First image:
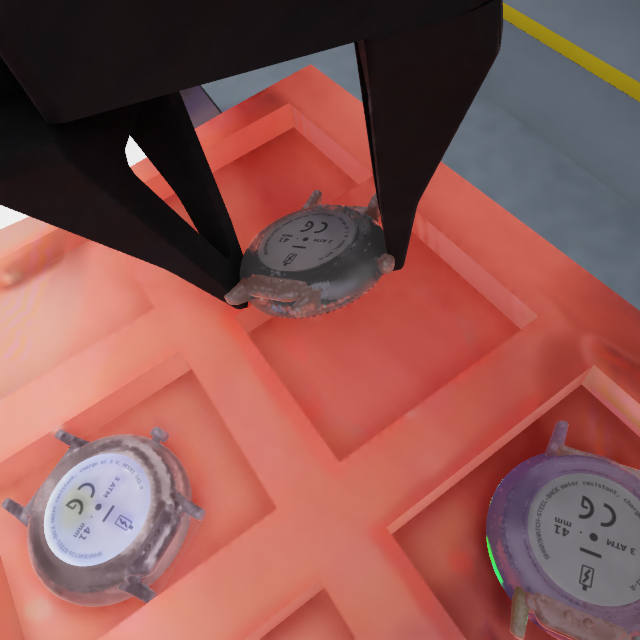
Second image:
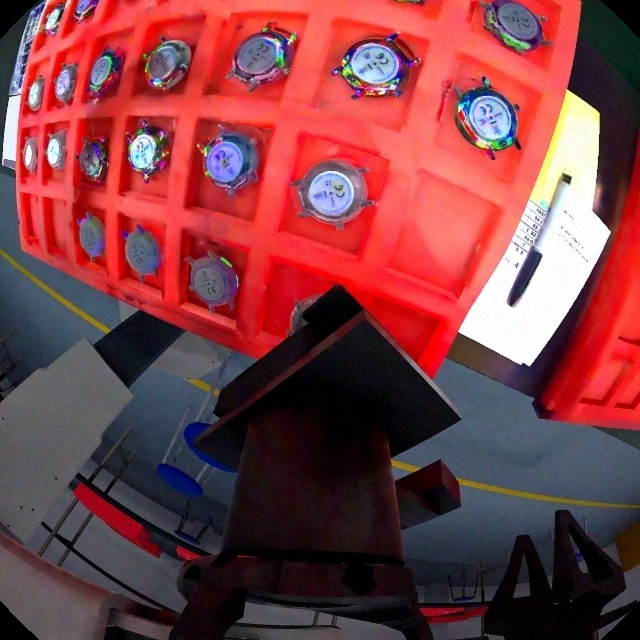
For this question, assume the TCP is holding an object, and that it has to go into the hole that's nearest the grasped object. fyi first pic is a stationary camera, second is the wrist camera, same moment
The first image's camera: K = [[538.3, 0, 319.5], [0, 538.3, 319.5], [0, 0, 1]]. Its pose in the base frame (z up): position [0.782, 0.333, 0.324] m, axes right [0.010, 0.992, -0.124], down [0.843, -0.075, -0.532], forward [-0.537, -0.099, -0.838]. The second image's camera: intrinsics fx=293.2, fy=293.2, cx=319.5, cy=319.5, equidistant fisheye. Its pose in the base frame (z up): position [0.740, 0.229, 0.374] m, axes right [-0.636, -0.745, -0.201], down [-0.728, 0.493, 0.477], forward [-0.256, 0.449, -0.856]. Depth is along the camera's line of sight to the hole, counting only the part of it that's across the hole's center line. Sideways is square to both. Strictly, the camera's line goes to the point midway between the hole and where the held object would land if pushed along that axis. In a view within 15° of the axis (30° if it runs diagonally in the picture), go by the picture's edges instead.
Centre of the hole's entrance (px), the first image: (379, 316)
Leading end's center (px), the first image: (316, 269)
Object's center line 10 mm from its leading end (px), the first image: (306, 241)
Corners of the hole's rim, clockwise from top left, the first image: (231, 316), (409, 205), (540, 316), (339, 463)
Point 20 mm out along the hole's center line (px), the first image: (377, 274)
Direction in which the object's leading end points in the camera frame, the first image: [0.26, 0.71, 0.66]
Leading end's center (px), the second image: (321, 320)
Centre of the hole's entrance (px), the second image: (297, 313)
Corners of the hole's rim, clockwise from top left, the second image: (271, 259), (348, 285), (321, 361), (256, 337)
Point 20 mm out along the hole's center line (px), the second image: (289, 327)
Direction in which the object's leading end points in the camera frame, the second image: [-0.07, -0.57, 0.82]
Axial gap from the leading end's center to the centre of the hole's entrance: 10.3 mm
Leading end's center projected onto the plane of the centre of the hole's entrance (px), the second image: (324, 313)
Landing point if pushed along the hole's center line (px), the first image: (320, 290)
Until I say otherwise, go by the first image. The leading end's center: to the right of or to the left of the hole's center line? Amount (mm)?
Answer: 16.0 mm left
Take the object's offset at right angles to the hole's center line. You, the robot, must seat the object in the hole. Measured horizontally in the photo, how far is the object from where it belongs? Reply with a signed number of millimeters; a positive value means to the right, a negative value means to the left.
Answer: -16.0 mm
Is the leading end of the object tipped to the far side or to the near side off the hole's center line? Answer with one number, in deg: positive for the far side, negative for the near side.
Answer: -15
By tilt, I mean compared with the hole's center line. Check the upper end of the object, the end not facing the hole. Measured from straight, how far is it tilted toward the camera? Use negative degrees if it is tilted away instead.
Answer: -15°
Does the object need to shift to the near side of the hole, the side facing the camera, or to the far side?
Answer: near
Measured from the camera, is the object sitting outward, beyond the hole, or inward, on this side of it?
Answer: Outward
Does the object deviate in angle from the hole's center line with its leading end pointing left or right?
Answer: Right
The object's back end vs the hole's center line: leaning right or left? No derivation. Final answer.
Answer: Left
